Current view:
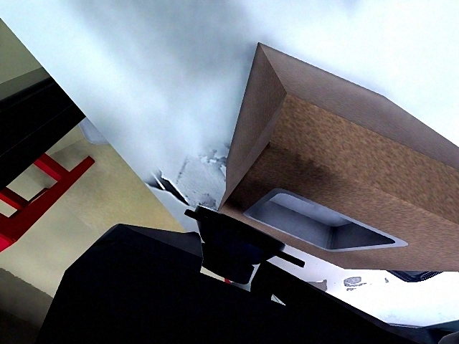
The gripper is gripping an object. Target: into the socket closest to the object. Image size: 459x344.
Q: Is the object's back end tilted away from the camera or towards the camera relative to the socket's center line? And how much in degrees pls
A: away, 10 degrees
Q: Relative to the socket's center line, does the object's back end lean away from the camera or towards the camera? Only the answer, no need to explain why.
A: away
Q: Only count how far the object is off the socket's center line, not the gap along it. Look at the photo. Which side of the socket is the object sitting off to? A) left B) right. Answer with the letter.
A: A
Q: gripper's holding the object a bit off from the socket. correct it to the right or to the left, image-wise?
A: to the right
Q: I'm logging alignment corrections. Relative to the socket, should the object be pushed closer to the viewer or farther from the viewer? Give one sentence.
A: It should be pushed farther from the viewer.
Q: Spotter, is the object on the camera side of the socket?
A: Yes
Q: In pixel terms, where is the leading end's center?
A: [241, 222]
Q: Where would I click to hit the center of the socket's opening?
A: [309, 226]
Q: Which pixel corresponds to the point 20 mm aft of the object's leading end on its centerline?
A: [224, 261]
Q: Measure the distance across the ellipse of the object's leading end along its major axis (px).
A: 96 px
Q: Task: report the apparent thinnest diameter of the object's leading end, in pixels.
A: 4 px
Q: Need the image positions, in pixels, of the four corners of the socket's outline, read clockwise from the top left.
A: [247, 215], [281, 191], [400, 242], [328, 250]
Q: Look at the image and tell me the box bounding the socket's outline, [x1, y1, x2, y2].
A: [247, 191, 400, 250]
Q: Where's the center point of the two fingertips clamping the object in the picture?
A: [225, 258]
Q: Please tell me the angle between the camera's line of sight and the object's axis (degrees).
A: 88 degrees
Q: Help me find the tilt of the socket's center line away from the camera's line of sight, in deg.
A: 73 degrees
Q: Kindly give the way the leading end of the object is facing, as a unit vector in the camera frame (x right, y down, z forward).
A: [0.40, -0.89, 0.20]
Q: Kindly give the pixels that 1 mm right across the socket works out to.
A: 2.1
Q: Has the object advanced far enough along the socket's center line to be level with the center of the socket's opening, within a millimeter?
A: no
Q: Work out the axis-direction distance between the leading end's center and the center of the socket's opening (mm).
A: 11.4 mm
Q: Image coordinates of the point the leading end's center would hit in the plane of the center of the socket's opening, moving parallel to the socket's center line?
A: [248, 202]
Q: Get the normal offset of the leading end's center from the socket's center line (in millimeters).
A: 33.5 mm
